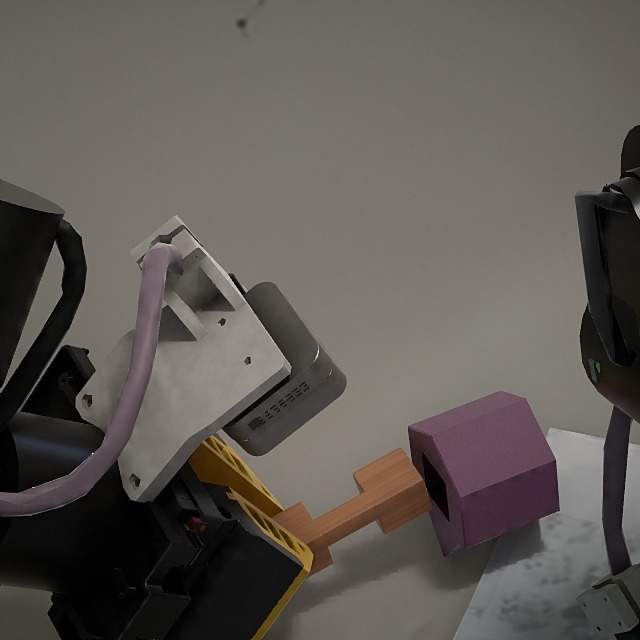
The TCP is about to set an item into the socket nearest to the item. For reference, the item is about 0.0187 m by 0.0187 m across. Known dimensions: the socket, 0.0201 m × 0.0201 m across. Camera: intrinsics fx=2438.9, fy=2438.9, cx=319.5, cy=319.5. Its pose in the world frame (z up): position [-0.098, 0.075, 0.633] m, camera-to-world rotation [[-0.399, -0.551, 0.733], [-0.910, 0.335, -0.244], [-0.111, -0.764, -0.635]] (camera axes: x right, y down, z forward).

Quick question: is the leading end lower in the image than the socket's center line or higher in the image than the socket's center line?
higher
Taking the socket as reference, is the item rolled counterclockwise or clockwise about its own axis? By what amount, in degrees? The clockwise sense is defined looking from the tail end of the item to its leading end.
6.2° clockwise
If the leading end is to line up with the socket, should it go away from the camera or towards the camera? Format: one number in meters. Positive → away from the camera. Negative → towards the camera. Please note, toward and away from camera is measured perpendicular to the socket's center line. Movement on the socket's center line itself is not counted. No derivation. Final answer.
-0.0019
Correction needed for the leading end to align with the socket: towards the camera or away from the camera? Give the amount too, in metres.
0.0019 m towards
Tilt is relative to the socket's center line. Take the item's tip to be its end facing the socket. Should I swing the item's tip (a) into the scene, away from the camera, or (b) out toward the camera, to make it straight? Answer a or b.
a
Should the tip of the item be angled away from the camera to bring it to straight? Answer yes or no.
yes
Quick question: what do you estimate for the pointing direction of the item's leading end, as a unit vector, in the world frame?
[0.00, -0.98, 0.19]
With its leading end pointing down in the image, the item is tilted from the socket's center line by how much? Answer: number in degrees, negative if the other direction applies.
-7.4
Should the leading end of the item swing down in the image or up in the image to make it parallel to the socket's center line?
down
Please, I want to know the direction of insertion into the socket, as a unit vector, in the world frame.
[0.00, -1.00, 0.00]
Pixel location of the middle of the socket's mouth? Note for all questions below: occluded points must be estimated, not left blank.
(435, 486)
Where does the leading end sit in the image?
(417, 477)
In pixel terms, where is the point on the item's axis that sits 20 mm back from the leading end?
(369, 503)
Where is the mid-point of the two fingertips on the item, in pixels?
(290, 543)
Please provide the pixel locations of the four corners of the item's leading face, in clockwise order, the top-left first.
(400, 445), (423, 479), (434, 509), (411, 475)
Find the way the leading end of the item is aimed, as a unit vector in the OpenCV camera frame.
[0.87, -0.47, 0.12]
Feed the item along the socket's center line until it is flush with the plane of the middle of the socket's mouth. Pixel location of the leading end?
(428, 472)
